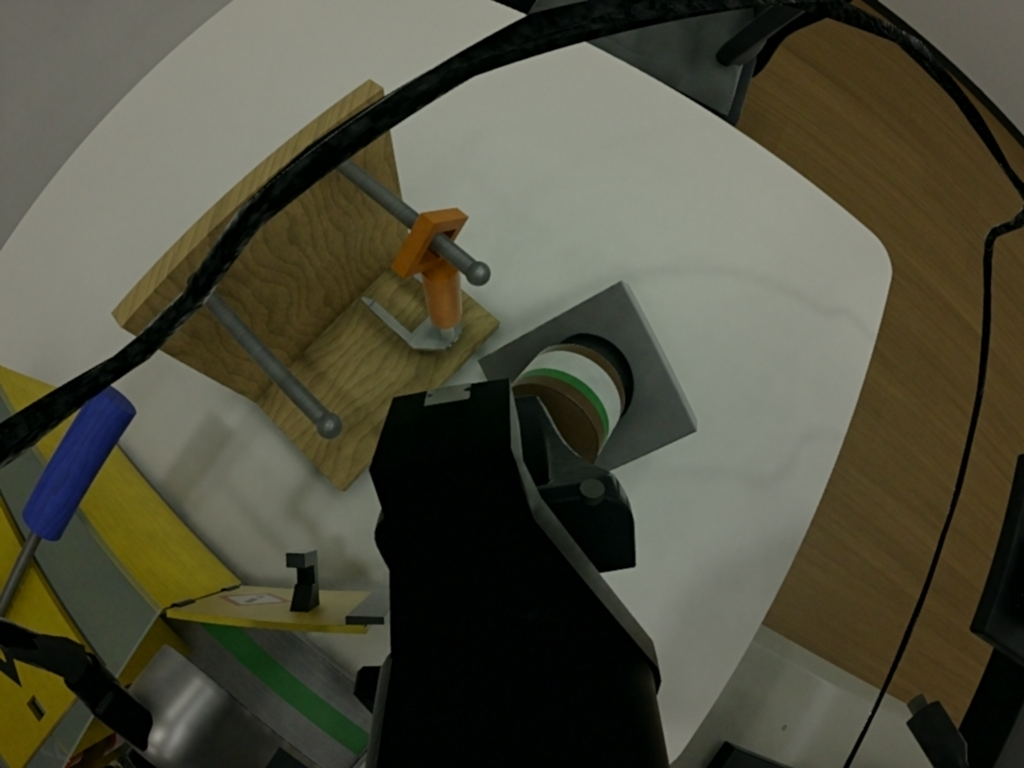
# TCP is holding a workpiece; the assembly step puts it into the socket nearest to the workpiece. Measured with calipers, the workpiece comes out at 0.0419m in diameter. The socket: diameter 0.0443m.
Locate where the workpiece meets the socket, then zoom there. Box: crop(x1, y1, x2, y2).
crop(510, 250, 710, 450)
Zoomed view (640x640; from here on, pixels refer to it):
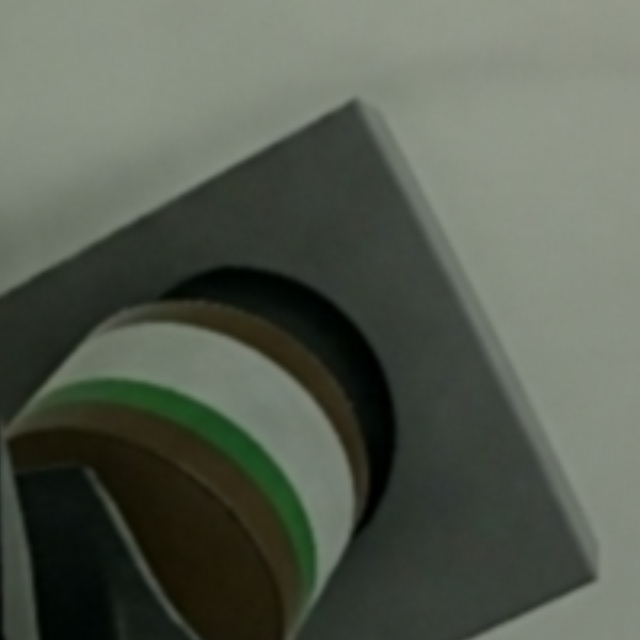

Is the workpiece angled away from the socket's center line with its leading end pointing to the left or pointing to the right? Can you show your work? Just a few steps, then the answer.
Leading end at (217, 439)
20 mm back along its center line: (154, 526)
If it were straight, that would be at (179, 460)
The difference has a component of 28.6 px to the left
At about 8.2 px/mm, that's 28.6 / 8.2 = 3.5 mm
Its back end leans asin(3.5 / 20) = 10° that way, so its leading end points to the right
Answer: right

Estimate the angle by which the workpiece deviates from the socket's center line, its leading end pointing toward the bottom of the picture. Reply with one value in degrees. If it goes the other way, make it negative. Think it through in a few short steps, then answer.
Leading end at (217, 439)
20 mm back along its center line: (154, 526)
If it were straight, that would be at (179, 460)
The difference has a component of 70.6 px toward the bottom of the picture
At about 8.35 px/mm, that's 70.6 / 8.35 = 8.5 mm
Its back end leans asin(8.5 / 20) = 25° that way, so its leading end points toward the top of the picture
Answer: -25
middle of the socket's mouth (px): (232, 431)
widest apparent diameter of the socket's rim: 329 px
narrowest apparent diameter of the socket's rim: 316 px
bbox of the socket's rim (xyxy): [75, 265, 396, 592]
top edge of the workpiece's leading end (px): (190, 295)
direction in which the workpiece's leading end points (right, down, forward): [0.46, -0.52, 0.72]

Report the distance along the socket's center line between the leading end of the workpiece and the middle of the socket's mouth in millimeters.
Unclear from nearly end-on: probably 3 to 26 mm. A look from the side would help.
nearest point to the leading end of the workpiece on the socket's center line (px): (214, 441)
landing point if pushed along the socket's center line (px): (234, 429)
